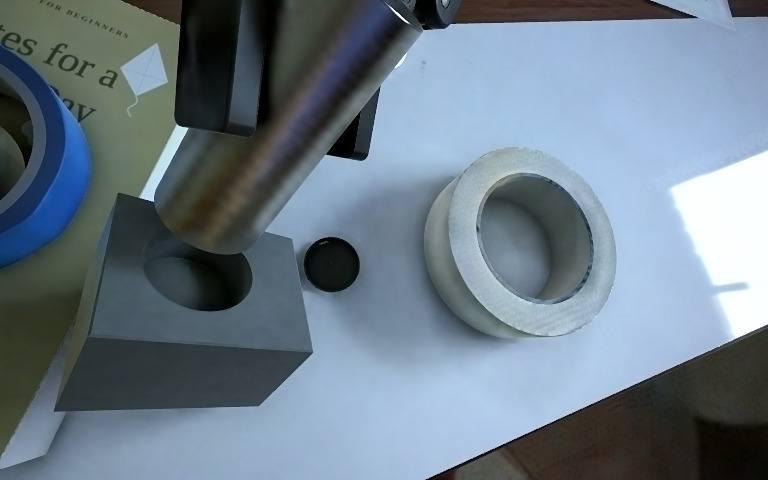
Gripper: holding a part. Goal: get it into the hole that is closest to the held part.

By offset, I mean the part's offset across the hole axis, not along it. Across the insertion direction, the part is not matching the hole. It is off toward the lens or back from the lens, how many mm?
Back from the lens, 4.5 mm.
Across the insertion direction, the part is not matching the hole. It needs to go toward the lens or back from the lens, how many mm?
Toward the lens, 4.5 mm.
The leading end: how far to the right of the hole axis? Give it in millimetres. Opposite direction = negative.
-5.6
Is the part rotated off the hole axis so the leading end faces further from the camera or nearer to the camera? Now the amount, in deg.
1.2° further
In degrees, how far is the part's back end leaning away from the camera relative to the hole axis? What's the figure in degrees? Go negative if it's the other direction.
-1.2
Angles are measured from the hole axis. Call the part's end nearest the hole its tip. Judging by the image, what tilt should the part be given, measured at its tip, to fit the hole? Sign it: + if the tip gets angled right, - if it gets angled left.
2.7°
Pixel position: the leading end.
(211, 212)
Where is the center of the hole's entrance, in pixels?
(201, 266)
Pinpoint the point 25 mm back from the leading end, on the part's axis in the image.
(249, 154)
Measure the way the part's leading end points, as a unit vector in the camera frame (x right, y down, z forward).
[-0.64, 0.60, 0.48]
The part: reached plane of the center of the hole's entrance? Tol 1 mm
no
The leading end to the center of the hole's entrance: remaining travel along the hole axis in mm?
17.8 mm
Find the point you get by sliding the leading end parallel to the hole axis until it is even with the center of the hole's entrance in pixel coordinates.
(190, 249)
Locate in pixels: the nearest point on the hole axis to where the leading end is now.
(223, 230)
